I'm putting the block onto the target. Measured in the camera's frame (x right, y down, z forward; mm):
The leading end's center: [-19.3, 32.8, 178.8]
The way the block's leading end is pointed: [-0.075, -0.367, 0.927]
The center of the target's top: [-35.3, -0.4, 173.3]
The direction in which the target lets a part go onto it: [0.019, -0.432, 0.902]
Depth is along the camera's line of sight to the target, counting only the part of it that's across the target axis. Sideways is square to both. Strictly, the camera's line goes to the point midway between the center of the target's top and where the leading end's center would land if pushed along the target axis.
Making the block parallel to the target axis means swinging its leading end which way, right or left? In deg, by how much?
Right, 4°
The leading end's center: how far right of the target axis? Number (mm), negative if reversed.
25.5
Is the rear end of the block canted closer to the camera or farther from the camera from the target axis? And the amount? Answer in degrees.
Closer, 6°
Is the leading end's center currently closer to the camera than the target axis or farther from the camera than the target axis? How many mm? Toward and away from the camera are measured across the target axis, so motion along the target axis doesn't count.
Farther, 25.5 mm
